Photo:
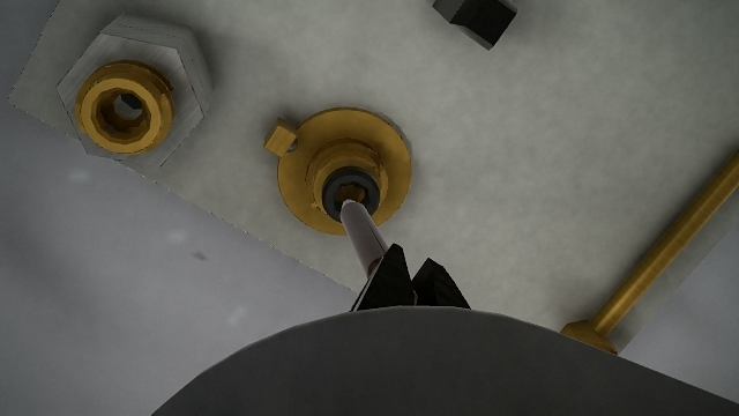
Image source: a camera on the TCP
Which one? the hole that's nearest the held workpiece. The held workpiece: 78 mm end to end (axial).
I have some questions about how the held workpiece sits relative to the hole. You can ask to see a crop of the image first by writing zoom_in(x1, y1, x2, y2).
zoom_in(300, 170, 420, 290)
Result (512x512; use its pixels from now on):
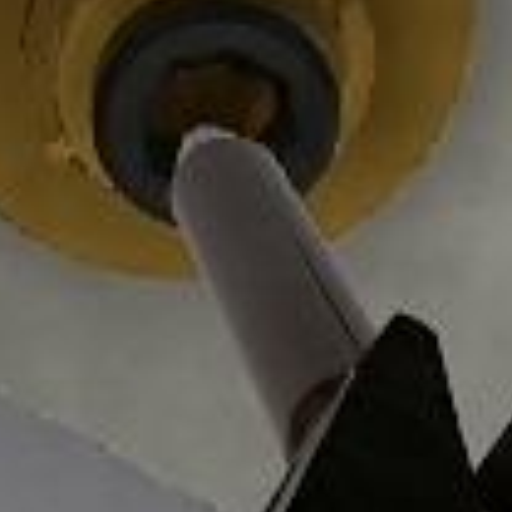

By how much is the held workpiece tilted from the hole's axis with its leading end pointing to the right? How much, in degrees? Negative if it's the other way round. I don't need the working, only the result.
-5

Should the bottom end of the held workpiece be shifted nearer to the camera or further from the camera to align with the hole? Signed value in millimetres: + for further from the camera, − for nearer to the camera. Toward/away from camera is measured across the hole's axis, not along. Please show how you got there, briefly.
Leading end at (205, 148), hole at (217, 124)
Gap along the axis ≈ 6.5 mm
Pushed straight in, it lands at (199, 113)
Its miss has a component of 13.9 px nearer to the camera
Scale that way ≈ 12.93 px/mm
Offset = 13.9 / 12.93 = 1.1 mm
Answer: 1.1

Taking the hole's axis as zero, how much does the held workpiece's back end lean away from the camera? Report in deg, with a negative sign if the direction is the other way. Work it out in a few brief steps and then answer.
If it were straight, the held workpiece would be seen about 23° from end-on
It's seen about 17° from end-on
Its back end leans 23 - 17 = 6° nearer to the camera, so its leading end points further from the camera
Answer: -6
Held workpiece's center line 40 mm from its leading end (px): (300, 331)
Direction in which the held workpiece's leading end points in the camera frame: [-0.16, -0.27, 0.95]
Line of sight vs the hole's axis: 23°
